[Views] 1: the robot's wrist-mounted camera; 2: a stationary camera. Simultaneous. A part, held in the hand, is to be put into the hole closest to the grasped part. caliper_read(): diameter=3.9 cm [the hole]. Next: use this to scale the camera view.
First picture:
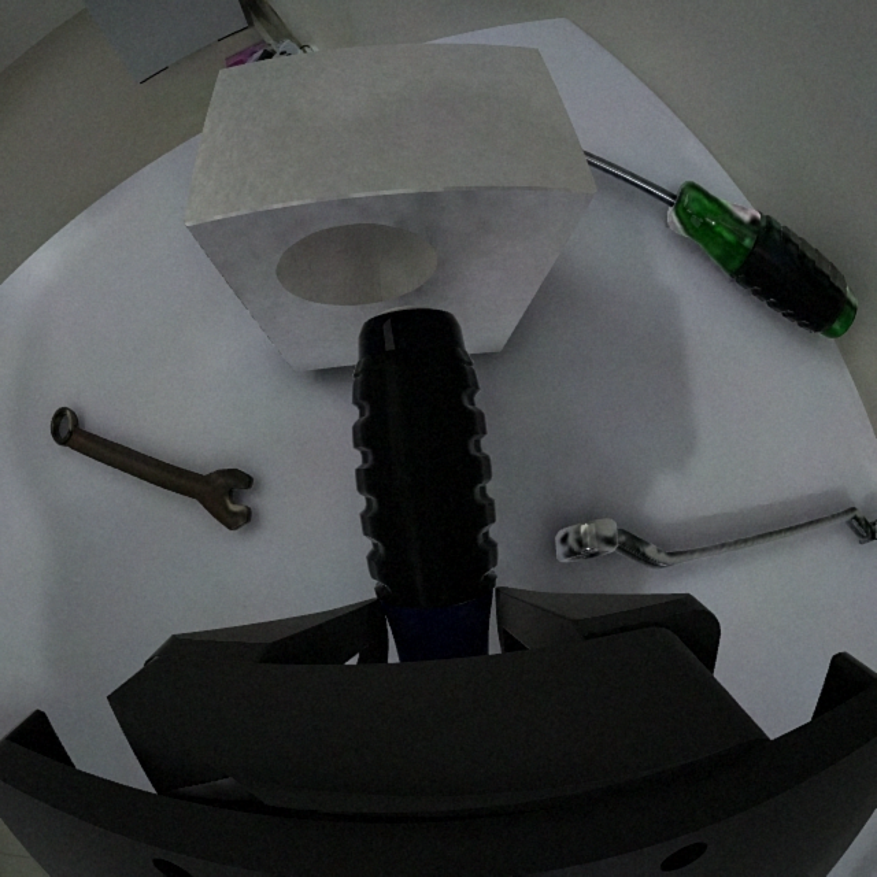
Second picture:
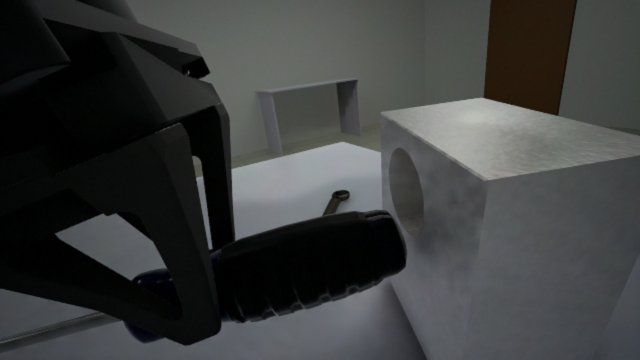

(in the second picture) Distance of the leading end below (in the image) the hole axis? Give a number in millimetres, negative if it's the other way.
19.0
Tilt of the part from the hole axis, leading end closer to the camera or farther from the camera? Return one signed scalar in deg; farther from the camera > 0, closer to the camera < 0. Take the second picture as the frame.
-4
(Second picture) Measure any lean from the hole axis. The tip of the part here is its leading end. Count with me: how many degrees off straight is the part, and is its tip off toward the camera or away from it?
4 degrees, toward the camera.
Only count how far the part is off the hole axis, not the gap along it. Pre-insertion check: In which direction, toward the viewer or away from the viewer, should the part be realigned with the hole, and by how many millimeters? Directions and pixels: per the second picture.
Away from the viewer, 1.5 mm
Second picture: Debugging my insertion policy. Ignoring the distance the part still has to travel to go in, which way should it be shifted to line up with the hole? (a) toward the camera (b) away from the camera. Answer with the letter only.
b
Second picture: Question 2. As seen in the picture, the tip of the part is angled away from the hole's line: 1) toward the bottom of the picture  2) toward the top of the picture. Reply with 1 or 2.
2
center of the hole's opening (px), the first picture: (356, 270)
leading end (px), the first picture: (408, 313)
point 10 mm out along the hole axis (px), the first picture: (359, 306)
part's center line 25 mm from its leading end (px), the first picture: (416, 405)
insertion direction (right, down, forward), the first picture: [-0.12, -0.98, 0.14]
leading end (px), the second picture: (400, 237)
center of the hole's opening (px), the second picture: (404, 191)
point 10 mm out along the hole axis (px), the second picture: (382, 195)
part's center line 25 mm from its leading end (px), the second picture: (343, 252)
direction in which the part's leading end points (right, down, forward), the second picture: [0.97, -0.26, 0.01]
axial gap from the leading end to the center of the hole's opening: 6.2 mm
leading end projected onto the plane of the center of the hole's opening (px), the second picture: (414, 234)
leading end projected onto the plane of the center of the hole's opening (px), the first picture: (405, 293)
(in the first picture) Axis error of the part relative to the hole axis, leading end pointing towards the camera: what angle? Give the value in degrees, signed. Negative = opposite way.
7
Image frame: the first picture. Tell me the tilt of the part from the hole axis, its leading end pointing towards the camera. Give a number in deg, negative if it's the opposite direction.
7
